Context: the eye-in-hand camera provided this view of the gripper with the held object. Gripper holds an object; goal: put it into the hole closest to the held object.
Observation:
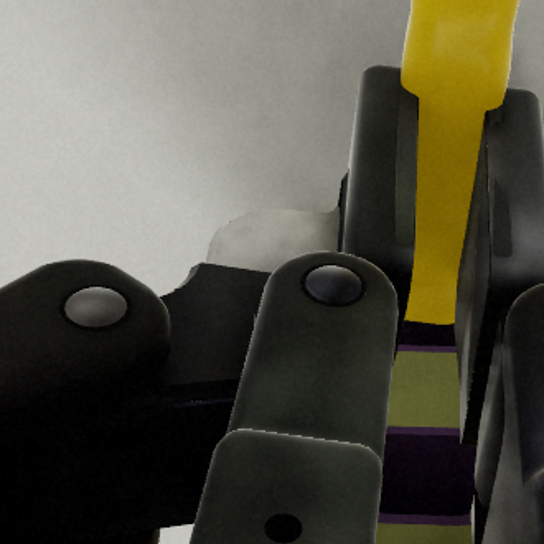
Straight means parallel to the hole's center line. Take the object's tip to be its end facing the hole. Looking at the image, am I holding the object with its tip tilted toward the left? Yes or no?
Yes
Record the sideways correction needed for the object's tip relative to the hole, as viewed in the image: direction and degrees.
Right, 6°
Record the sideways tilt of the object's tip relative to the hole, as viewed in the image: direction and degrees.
Left, 6°
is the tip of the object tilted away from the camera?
yes
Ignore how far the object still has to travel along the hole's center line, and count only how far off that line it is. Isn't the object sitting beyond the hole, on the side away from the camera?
Yes
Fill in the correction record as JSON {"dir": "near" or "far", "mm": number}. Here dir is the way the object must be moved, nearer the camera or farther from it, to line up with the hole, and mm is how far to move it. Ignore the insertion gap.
{"dir": "near", "mm": 3.4}
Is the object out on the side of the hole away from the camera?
Yes
